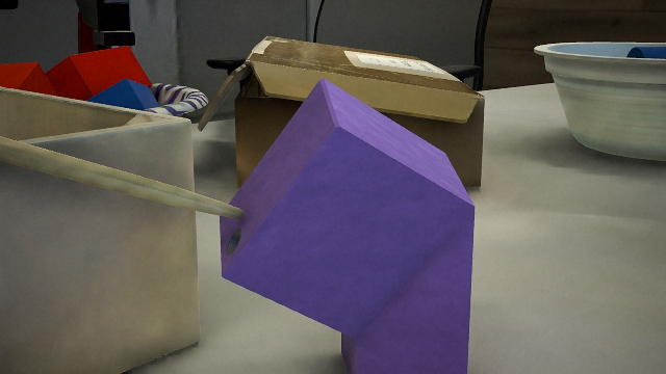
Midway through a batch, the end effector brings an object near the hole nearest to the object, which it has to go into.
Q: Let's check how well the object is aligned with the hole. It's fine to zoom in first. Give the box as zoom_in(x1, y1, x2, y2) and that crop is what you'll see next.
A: zoom_in(130, 110, 310, 290)
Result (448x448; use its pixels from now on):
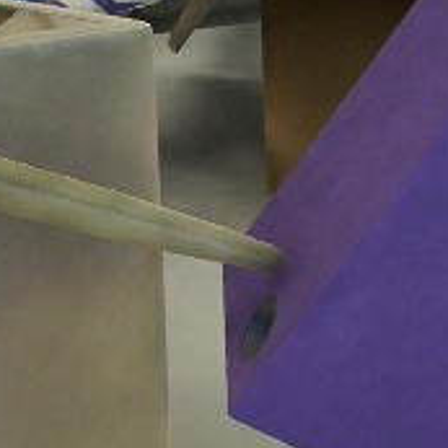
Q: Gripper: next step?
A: Swing the object's rear end 11° up in the image, pivoting on its leading end. Move the object 6 mm down in the image. Then push it straight in.
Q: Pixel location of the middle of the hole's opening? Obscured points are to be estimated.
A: (258, 328)
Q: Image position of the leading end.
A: (278, 260)
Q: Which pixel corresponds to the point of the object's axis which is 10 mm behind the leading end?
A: (173, 231)
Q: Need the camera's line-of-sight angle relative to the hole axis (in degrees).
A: 71
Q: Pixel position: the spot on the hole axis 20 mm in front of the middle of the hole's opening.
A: (61, 232)
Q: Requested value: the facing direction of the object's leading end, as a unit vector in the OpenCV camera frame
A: [0.88, 0.27, 0.38]
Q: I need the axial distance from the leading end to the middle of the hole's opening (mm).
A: 1
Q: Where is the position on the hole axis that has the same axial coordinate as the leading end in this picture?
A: (247, 323)
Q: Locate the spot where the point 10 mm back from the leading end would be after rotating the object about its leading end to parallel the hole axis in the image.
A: (182, 212)
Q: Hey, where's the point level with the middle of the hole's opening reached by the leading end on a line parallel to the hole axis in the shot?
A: (289, 266)
